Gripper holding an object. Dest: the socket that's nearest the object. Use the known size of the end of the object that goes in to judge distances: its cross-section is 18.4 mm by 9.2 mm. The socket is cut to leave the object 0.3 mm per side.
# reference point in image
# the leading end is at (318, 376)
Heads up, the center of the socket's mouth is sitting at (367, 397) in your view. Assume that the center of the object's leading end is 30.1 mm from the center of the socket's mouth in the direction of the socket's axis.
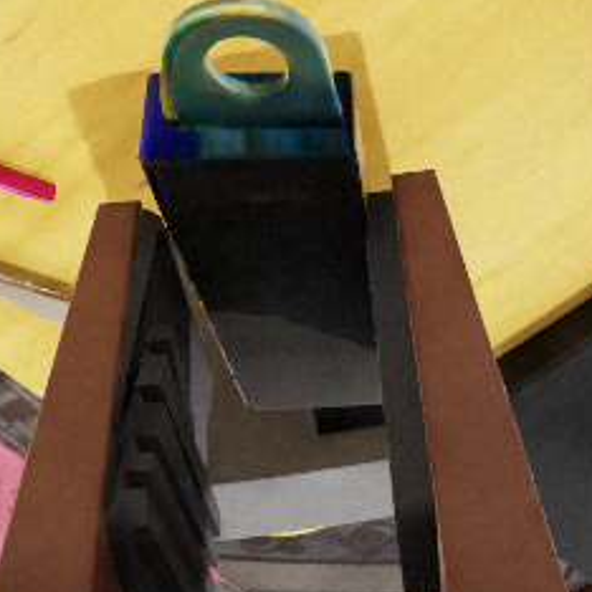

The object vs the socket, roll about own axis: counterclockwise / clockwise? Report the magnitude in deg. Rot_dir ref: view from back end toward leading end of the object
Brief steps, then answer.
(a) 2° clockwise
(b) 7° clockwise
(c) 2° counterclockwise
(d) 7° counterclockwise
Across its leading end, its midline runs from (248, 380) to (390, 372)
Matched to the socket, that would run from (248, 387) to (389, 365)
So it's rolled about 7° clockwise
=> b
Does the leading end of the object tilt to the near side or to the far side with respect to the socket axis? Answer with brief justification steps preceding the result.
If it were straight, the object would be seen about 22° from end-on
It's seen about 25° from end-on
Its back end leans 25 - 22 = 3° to the far side, so its leading end points to the near side
=> Near side
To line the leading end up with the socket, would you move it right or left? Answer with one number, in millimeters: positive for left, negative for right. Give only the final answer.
-5.9
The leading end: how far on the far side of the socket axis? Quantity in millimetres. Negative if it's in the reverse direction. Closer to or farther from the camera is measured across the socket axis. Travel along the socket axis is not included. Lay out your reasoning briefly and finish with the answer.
Leading end at (318, 376), socket at (367, 397)
Gap along the axis ≈ 30.1 mm
Pushed straight in, it lands at (338, 446)
Its miss has a component of 41.2 px to the near side
Scale that way ≈ 6.01 px/mm
Offset = 41.2 / 6.01 = 6.9 mm
=> -6.9
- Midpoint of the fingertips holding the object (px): (282, 287)
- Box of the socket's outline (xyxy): [302, 358, 434, 436]
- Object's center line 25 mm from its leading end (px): (295, 280)
